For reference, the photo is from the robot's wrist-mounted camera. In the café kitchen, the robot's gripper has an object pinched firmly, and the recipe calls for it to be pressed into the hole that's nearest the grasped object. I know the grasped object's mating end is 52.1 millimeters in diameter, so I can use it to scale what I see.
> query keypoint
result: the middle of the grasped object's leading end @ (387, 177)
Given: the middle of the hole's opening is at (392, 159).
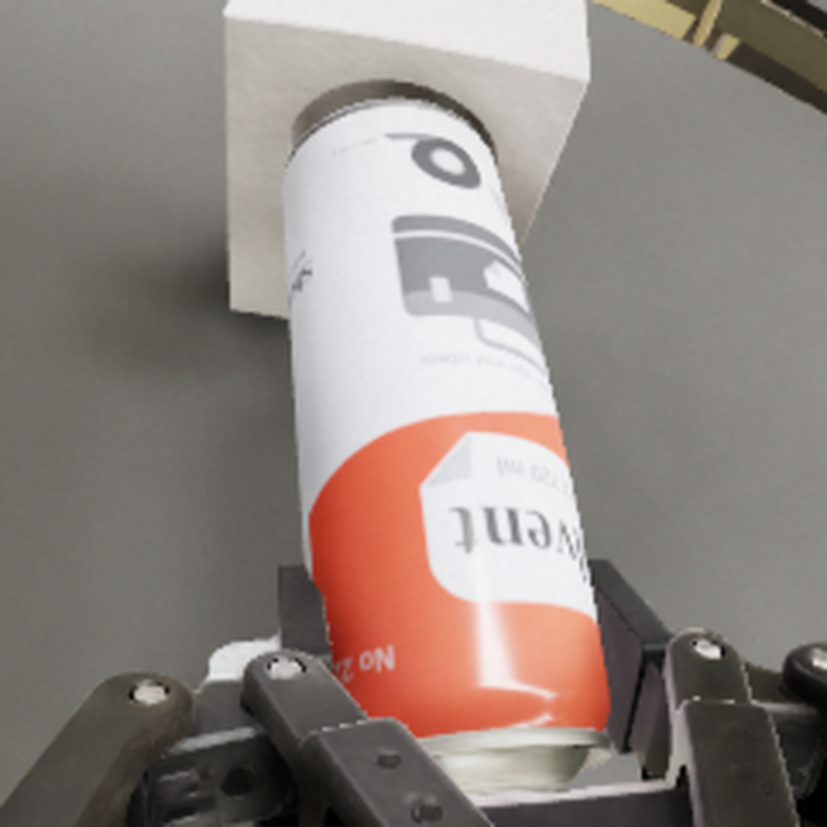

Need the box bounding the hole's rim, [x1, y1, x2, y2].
[288, 79, 497, 227]

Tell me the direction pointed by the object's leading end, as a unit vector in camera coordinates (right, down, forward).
[-0.06, -0.91, 0.40]

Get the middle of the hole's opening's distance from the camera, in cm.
23.6 cm

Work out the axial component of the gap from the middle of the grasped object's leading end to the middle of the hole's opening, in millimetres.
9.3 mm

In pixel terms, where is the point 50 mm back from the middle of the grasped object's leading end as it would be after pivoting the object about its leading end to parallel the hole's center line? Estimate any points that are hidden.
(361, 341)

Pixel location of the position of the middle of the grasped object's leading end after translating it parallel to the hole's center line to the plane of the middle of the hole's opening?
(391, 151)

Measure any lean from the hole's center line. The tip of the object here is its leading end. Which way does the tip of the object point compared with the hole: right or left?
Left

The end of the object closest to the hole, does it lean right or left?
It leans left.

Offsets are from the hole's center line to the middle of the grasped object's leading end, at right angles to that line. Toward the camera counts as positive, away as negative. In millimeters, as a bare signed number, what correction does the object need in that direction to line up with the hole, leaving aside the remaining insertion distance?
-2.7

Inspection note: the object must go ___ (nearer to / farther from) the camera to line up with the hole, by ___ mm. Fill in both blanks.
Farther from, 2.7 mm

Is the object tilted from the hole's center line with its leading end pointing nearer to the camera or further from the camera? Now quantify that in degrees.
further, 4°

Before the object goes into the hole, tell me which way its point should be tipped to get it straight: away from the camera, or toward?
Toward

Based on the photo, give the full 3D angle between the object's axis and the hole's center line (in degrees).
13°
